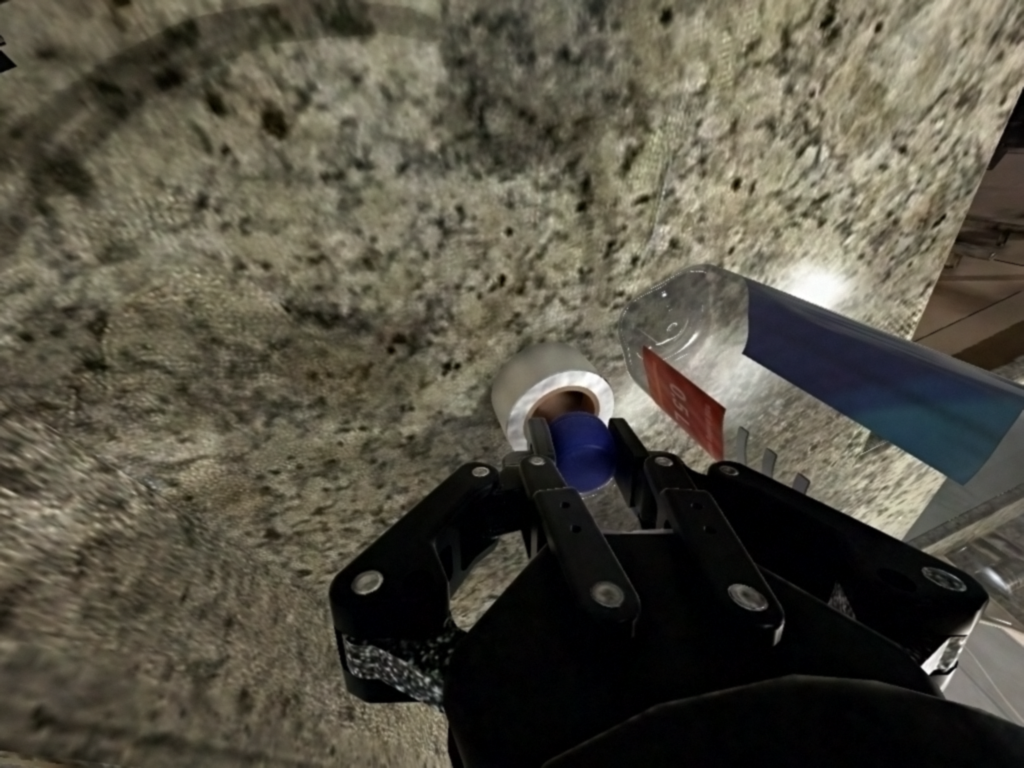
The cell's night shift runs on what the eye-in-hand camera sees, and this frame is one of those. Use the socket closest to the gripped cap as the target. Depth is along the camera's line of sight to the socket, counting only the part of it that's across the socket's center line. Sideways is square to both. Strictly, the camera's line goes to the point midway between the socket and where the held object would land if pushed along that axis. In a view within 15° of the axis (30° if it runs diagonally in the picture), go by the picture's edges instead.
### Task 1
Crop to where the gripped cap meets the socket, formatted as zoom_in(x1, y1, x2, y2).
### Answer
zoom_in(510, 350, 640, 480)
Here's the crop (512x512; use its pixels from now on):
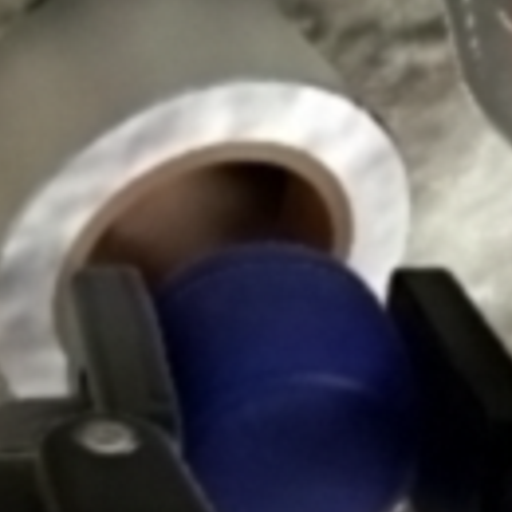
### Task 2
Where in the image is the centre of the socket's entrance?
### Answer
[206, 276]
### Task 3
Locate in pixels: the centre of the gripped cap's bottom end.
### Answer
[253, 343]
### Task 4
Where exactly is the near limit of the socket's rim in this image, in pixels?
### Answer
[149, 189]
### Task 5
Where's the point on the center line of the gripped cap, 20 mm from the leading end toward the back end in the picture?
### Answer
[287, 462]
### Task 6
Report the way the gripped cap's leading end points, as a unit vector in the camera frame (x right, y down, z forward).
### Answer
[-0.04, -0.50, 0.87]
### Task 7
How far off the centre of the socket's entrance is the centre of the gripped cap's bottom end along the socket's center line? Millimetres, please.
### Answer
14.8 mm
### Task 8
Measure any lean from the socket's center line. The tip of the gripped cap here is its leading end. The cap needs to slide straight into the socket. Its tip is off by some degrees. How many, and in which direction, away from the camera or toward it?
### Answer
11 degrees, away from the camera.
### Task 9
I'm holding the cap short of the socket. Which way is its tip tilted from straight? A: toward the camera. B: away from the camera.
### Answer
B
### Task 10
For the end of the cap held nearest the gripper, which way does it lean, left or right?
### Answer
left
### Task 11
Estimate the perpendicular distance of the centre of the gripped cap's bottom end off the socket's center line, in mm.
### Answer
2.0 mm
